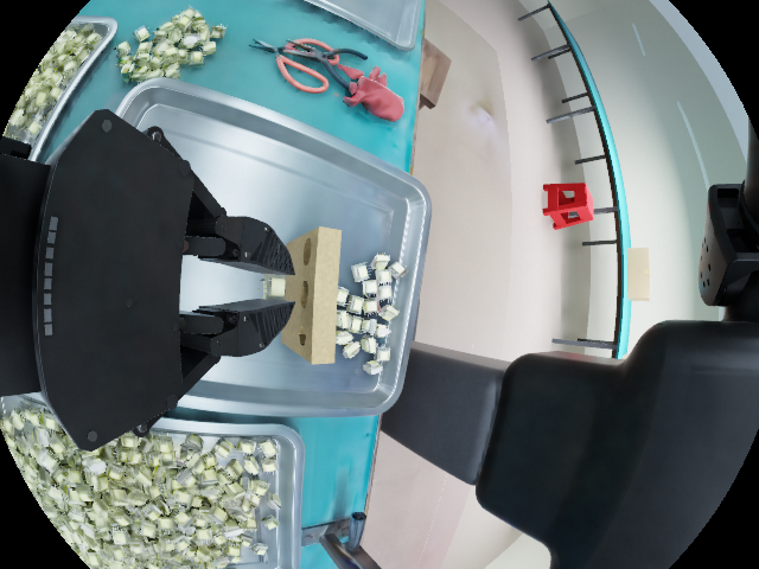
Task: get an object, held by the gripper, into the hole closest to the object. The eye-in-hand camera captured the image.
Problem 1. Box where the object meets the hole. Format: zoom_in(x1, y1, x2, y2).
zoom_in(230, 240, 350, 360)
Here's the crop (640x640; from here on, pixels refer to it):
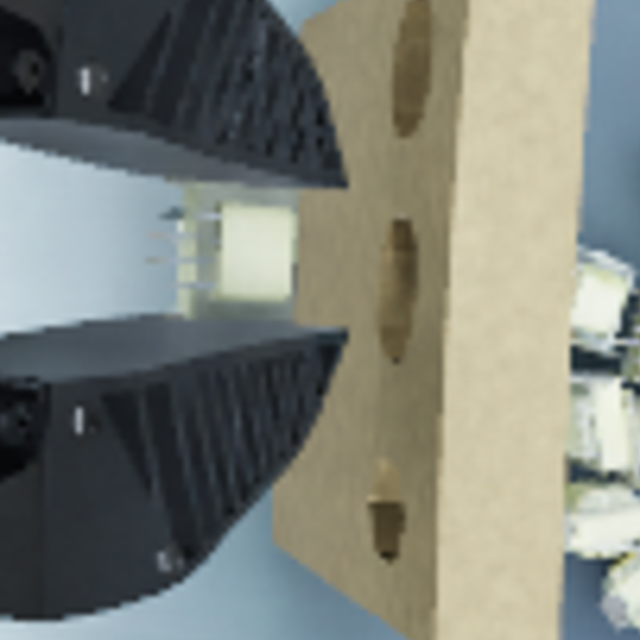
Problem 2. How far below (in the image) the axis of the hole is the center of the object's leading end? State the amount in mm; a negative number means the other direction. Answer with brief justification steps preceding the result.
Leading end at [289, 256], hole at [396, 288]
Gap along the axis ≈ 18.1 mm
Pushed straight in, it lands at [416, 264]
Its miss has a component of 25.1 px toward the top of the picture
Scale that way ≈ 7.16 px/mm
Offset = 25.1 / 7.16 = 3.5 mm
Final answer: -3.5
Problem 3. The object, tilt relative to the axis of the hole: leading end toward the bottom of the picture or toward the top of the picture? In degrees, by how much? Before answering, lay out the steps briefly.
Leading end at [289, 256]
10 mm back along its center line: [219, 251]
If it were straight, that would be at [216, 251]
The difference has a component of 0.3 px toward the bottom of the picture
At about 7.7 px/mm, that's 0.3 / 7.7 = 0.0 mm
Its back end leans asin(0.0 / 10) = 0° that way
Final answer: 0°
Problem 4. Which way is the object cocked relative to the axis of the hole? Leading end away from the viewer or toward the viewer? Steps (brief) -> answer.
If it were straight, the object would be seen about 75° from end-on
It's seen about 67° from end-on
Its back end leans 75 - 67 = 8° toward the viewer, so its leading end points away from the viewer
Final answer: away
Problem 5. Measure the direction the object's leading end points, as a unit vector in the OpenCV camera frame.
[0.73, 0.06, 0.68]
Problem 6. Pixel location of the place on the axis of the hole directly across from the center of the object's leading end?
[272, 281]
